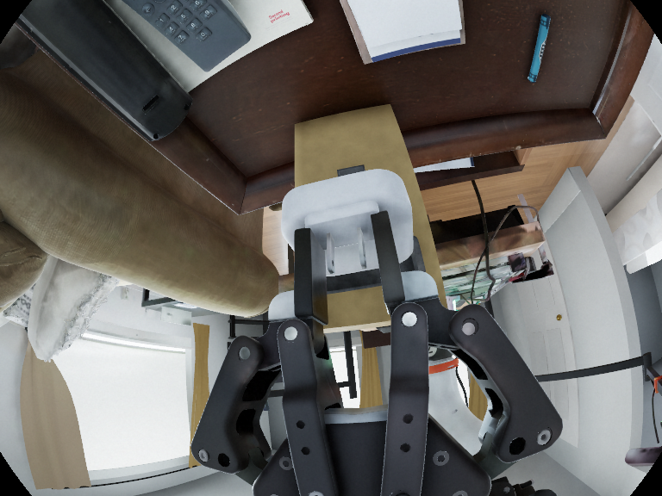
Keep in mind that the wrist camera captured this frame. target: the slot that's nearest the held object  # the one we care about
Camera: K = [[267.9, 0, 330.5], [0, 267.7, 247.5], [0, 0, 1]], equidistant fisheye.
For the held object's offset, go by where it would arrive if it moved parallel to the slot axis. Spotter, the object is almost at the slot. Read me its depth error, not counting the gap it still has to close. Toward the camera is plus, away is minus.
-2.6 mm
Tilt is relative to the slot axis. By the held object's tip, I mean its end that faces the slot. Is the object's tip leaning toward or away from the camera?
It's leaning toward the camera.
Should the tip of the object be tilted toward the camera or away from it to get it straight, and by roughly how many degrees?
Away from the camera, 7°
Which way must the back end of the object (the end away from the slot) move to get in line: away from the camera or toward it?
Toward it
